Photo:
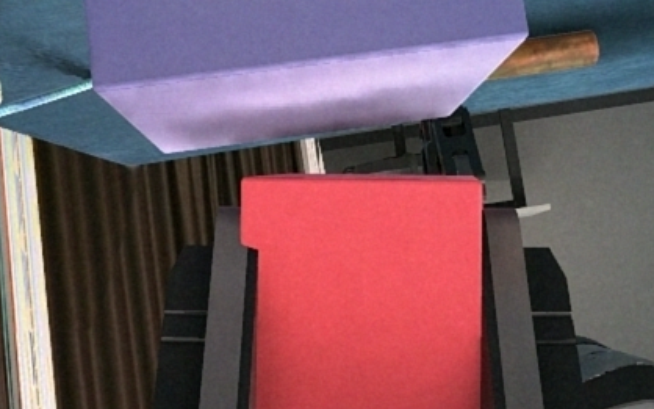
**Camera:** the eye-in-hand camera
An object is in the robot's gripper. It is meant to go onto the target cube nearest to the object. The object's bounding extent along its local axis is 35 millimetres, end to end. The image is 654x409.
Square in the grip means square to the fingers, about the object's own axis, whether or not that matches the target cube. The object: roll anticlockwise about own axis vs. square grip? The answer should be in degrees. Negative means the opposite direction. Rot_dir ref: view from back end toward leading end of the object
8.6
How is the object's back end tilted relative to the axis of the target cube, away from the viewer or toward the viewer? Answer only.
away
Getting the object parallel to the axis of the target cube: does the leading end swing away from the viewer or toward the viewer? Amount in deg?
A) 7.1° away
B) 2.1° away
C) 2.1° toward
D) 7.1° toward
A
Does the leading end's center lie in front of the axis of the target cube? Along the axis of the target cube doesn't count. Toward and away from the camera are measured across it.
no
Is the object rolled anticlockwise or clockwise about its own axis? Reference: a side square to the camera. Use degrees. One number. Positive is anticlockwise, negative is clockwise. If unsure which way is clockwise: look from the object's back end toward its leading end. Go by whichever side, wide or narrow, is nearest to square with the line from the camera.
5.6
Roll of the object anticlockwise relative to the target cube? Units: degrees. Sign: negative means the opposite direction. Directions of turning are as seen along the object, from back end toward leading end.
11.4
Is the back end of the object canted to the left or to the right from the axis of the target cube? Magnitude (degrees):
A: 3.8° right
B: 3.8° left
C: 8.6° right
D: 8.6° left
D
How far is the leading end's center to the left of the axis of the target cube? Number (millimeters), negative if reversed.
-7.6
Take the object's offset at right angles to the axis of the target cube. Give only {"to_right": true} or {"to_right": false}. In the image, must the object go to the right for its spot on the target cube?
{"to_right": false}
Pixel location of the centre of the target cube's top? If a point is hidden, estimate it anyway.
(310, 107)
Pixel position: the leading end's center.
(370, 176)
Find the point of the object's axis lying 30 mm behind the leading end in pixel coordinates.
(368, 358)
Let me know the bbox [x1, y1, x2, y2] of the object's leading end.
[239, 173, 482, 180]
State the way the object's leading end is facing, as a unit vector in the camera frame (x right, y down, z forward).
[0.01, -1.00, 0.00]
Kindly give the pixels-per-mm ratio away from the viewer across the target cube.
1.3
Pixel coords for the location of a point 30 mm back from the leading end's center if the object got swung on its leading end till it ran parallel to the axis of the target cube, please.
(397, 360)
